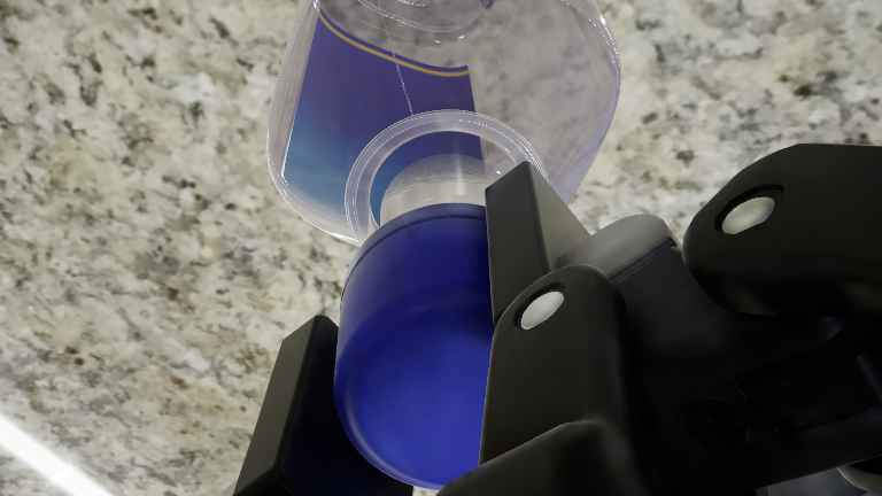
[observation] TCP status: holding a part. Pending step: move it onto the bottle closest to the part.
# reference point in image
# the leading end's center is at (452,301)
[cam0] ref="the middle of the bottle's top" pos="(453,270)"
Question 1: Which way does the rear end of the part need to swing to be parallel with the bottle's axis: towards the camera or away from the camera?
away
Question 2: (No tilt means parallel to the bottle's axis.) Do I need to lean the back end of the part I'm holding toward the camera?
No.
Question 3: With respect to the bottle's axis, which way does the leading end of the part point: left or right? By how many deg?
0 degrees
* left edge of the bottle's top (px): (365,277)
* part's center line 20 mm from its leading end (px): (459,388)
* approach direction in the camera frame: [-0.03, -0.54, 0.84]
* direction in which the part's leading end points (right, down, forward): [-0.03, -0.47, 0.88]
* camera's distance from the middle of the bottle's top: 13.7 cm
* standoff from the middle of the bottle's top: 7.3 mm
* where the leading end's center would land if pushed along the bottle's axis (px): (450,272)
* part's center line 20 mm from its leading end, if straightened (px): (460,398)
